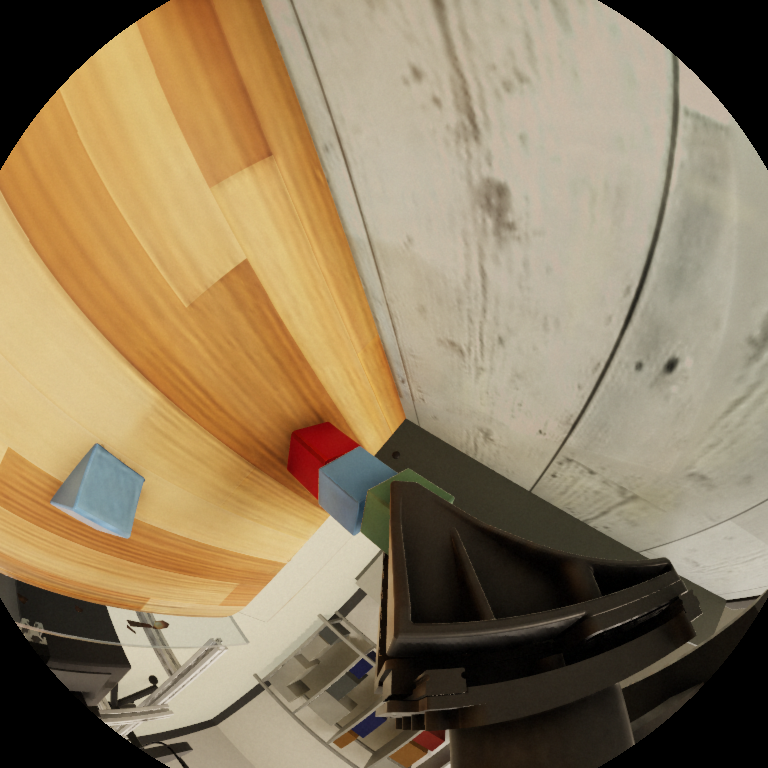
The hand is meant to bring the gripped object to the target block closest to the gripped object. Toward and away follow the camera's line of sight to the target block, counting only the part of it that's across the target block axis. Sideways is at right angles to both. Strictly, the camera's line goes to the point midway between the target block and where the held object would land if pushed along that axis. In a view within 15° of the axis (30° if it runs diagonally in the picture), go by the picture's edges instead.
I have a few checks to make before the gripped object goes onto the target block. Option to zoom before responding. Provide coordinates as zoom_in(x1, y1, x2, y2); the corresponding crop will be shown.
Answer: zoom_in(300, 400, 460, 560)
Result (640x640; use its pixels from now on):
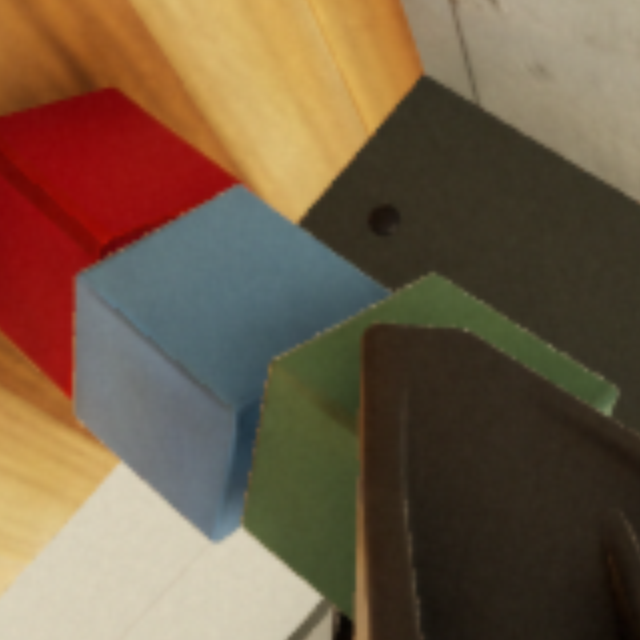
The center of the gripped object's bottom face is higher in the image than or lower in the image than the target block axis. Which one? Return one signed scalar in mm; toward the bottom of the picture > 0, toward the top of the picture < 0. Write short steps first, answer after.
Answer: Leading end at (335, 398), target block at (307, 426)
Gap along the axis ≈ 1.9 mm
Pushed straight on, it lands at (323, 390)
Its miss has a component of 38.9 px toward the top of the picture
Scale that way ≈ 7.89 px/mm
Offset = 38.9 / 7.89 = 4.9 mm
=> -4.9
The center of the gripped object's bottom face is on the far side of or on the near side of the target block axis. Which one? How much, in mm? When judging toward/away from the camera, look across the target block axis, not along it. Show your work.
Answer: Leading end at (335, 398), target block at (307, 426)
Gap along the axis ≈ 1.9 mm
Pushed straight on, it lands at (323, 390)
Its miss has a component of 10.8 px to the near side
Scale that way ≈ 2.7 px/mm
Offset = 10.8 / 2.7 = 4.0 mm
=> 4.0 mm to the near side
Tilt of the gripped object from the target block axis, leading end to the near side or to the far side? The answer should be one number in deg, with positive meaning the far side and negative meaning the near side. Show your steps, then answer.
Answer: Leading end at (335, 398)
10 mm back along its center line: (395, 443)
If it were straight, that would be at (397, 445)
The difference has a component of 2.2 px to the near side
At about 2.26 px/mm, that's 2.2 / 2.26 = 1.0 mm
Its tail end leans asin(1.0 / 10) = 6° that way, so its leading end points to the far side
=> 6
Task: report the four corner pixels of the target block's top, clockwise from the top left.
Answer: (238, 414), (402, 295), (362, 435), (214, 551)
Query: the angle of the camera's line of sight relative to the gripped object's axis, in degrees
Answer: 65
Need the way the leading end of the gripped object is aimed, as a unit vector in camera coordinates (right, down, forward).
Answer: [-0.72, -0.36, 0.60]
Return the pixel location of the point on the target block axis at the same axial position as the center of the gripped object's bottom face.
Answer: (318, 435)
